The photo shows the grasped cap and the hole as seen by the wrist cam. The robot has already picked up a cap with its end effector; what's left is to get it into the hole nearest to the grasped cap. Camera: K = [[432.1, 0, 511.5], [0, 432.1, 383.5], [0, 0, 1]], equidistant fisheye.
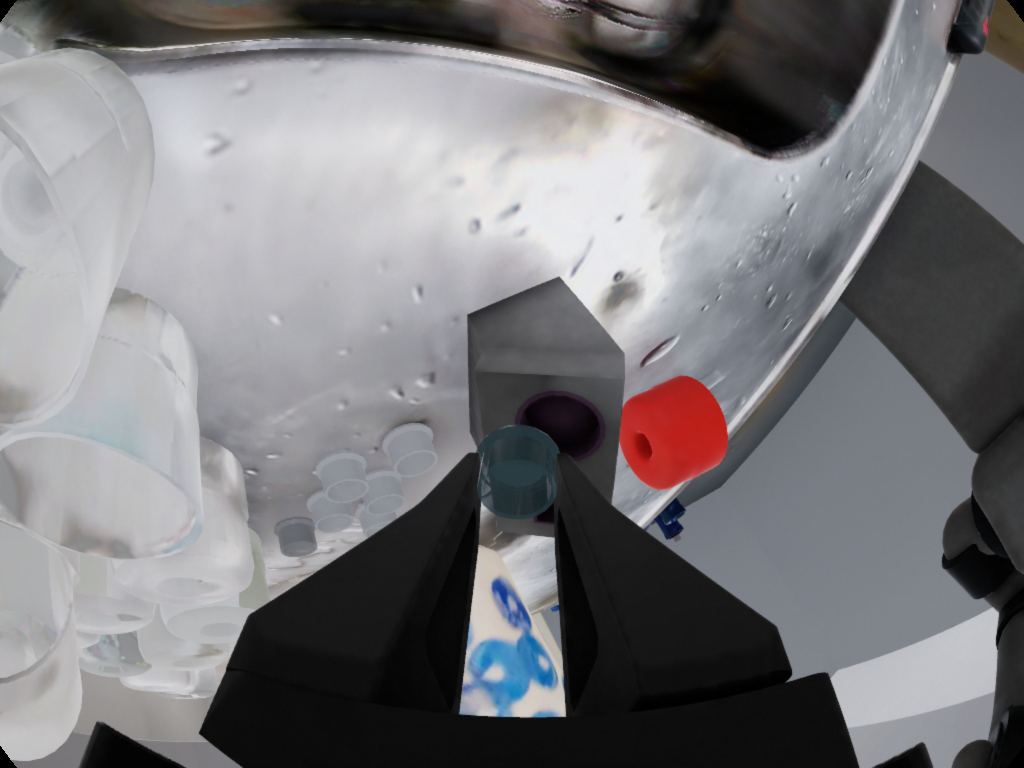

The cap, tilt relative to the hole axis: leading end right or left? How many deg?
9° left
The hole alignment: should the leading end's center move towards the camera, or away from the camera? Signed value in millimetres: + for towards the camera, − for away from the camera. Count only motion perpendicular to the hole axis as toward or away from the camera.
-0.6
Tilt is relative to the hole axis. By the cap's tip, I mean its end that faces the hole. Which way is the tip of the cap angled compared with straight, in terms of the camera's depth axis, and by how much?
Away from the camera, 9°
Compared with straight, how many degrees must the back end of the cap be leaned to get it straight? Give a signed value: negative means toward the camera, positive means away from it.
+9°
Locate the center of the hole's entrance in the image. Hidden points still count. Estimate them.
(559, 428)
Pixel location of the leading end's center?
(518, 459)
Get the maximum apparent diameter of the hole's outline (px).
81
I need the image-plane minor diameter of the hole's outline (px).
63
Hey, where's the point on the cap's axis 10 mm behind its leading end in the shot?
(517, 483)
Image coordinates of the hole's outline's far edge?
(551, 457)
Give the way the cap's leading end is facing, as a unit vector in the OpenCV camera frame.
[0.03, -0.45, 0.89]
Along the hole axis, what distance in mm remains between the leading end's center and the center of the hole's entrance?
17.3 mm
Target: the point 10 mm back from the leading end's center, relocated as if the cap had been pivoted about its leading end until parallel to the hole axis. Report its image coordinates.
(510, 486)
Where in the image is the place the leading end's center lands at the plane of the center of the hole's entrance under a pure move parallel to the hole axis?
(529, 420)
